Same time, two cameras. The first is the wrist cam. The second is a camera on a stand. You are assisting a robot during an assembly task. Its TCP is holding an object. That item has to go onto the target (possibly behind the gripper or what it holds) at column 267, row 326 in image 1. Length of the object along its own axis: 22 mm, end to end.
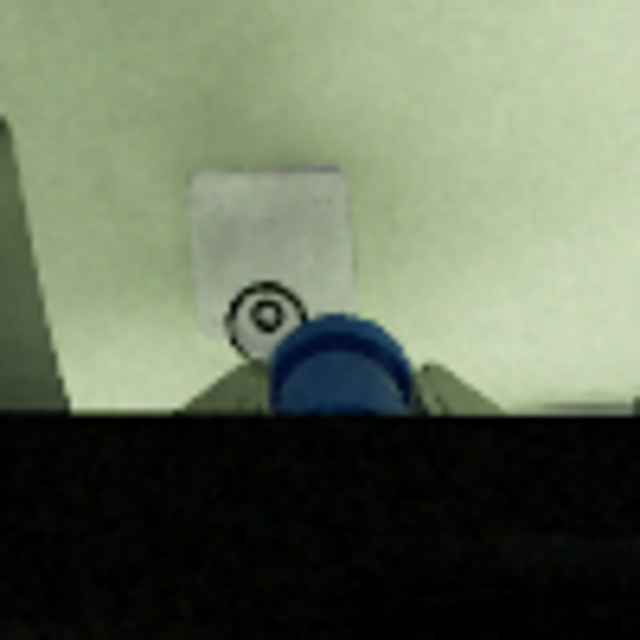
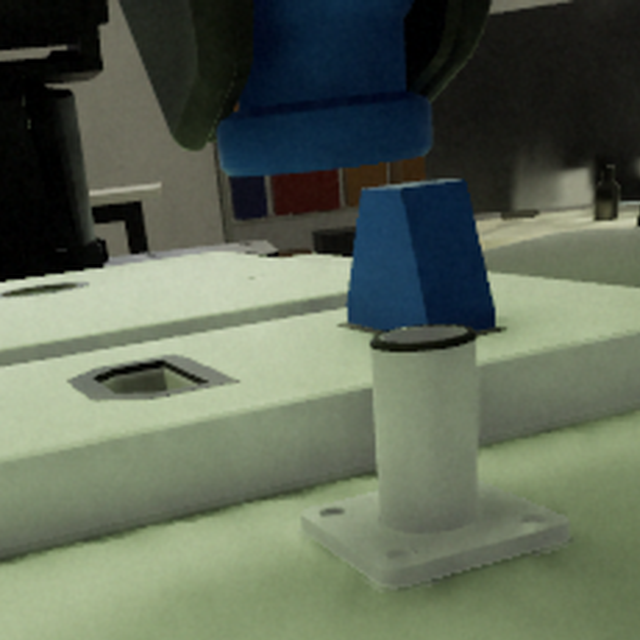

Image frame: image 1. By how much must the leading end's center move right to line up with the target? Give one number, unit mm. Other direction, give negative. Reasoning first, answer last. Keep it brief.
Leading end at [339, 392], target at [267, 326]
Gap along the axis ≈ 12.4 mm
Pushed straight on, it lands at [338, 323]
Its miss has a component of 71.4 px right
Scale that way ≈ 9.89 px/mm
Offset = 71.4 / 9.89 = 7.2 mm
Final answer: -7.2
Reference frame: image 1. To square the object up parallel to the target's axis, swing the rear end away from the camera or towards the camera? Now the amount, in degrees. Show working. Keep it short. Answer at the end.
If it were straight, the object would be seen about 29° from end-on
It's seen about 27° from end-on
Its rear end leans 29 - 27 = 2° towards the camera, so its leading end points away from the camera
Final answer: away, 2°
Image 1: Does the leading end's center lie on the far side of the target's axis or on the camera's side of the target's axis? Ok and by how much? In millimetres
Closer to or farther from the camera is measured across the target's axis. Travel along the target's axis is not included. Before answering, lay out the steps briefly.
Image 1: leading end at [339, 392], target at [267, 326]
Image 2: leading end at [326, 164], target at [422, 333]
Let g be the gap along the axis, d the offset away from image 1's camera, and s the offset to the right in image 1
s ≈ 7.2 mm
In image 1 it looks 4.7 mm out along the axis: 0.46 g + 0.89 d - 0.04 s = 4.7
In image 2 it looks 11.6 mm out along the axis: 0.99 g + 0.15 d - 0.07 s = 11.6
Solving: g = 12.3 mm, d = -0.8 mm
Final answer: camera's side, 0.8 mm
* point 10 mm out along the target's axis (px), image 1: [262, 382]
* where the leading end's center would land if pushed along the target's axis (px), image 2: [339, 348]
